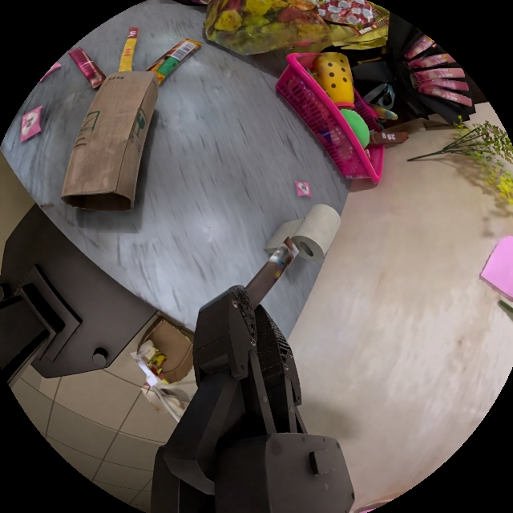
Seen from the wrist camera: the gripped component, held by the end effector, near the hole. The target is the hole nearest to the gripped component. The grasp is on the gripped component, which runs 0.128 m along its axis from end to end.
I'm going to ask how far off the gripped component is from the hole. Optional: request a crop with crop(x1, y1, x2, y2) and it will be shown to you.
crop(220, 200, 340, 320)
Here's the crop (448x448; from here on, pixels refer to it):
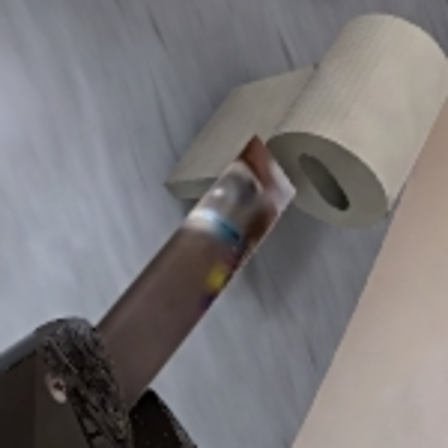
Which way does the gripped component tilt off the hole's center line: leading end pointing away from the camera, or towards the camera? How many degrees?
0°
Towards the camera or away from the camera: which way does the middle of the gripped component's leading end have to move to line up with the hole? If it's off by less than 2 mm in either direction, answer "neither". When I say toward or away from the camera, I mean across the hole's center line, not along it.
Towards
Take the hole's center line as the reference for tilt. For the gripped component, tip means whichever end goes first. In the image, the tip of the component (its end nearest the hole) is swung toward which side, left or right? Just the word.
right
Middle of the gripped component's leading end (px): (276, 163)
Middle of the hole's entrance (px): (324, 183)
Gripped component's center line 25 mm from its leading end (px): (226, 226)
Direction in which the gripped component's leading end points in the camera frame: [0.61, -0.70, 0.37]
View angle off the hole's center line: 57°
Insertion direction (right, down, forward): [0.56, -0.73, 0.38]
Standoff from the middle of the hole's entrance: 1.0 mm
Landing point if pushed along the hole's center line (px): (278, 160)
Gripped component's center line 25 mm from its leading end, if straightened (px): (231, 230)
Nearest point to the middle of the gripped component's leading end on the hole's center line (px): (322, 185)
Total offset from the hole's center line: 14.5 mm
